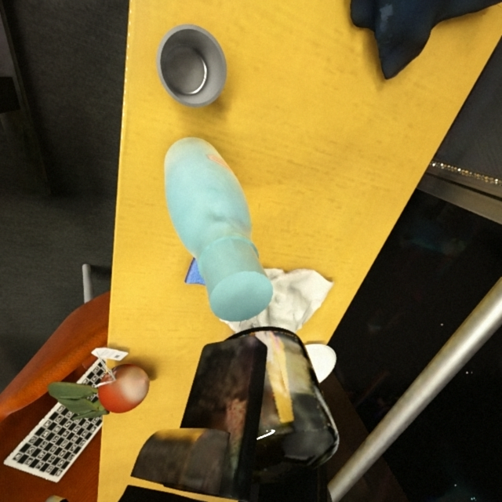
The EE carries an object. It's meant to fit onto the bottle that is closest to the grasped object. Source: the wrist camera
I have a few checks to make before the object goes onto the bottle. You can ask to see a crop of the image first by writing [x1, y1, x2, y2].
[120, 212, 410, 502]
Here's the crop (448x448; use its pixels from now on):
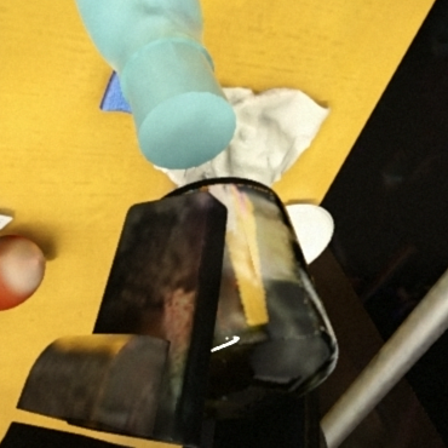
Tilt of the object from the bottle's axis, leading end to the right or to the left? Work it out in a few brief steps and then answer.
Leading end at [212, 224]
30 mm back along its center line: [240, 363]
If it were straight, that would be at [258, 354]
The difference has a component of 20.3 px to the left
At about 5.29 px/mm, that's 20.3 / 5.29 = 3.8 mm
Its back end leans asin(3.8 / 30) = 7° that way, so its leading end points to the right
Answer: Right
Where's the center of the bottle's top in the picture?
[189, 133]
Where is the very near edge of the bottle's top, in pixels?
[175, 95]
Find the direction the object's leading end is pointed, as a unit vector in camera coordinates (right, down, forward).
[-0.15, -0.58, 0.80]
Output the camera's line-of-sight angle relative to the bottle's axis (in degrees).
43 degrees
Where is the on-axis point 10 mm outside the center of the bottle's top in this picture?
[197, 155]
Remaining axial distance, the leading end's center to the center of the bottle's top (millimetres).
33.8 mm
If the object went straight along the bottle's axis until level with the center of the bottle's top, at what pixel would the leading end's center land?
[181, 135]
